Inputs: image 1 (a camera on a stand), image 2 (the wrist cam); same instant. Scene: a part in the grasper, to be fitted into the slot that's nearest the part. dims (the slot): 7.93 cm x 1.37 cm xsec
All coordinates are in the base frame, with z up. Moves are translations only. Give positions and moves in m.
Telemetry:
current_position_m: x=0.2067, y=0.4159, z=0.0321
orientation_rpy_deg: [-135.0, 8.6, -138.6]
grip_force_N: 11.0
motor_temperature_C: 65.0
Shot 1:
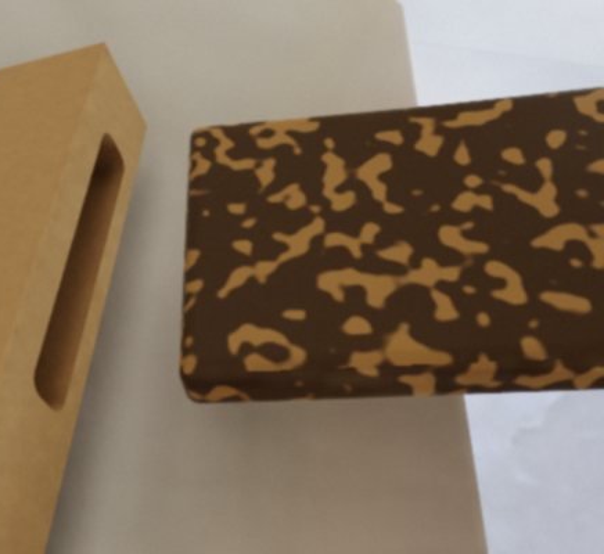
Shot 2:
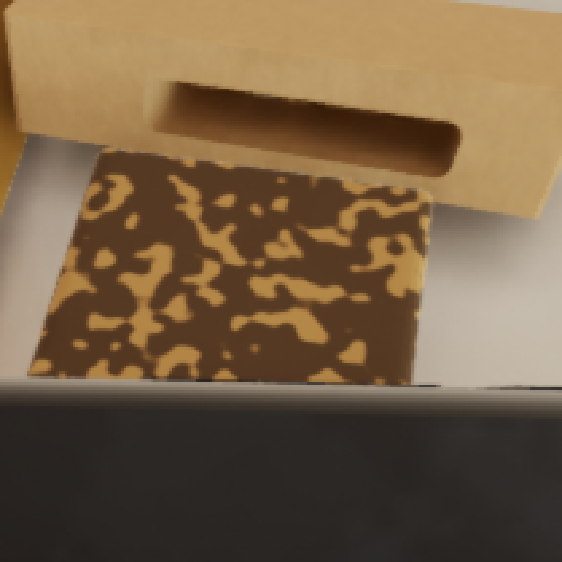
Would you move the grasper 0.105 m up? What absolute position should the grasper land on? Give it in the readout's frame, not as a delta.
x=0.2067, y=0.4159, z=0.1371
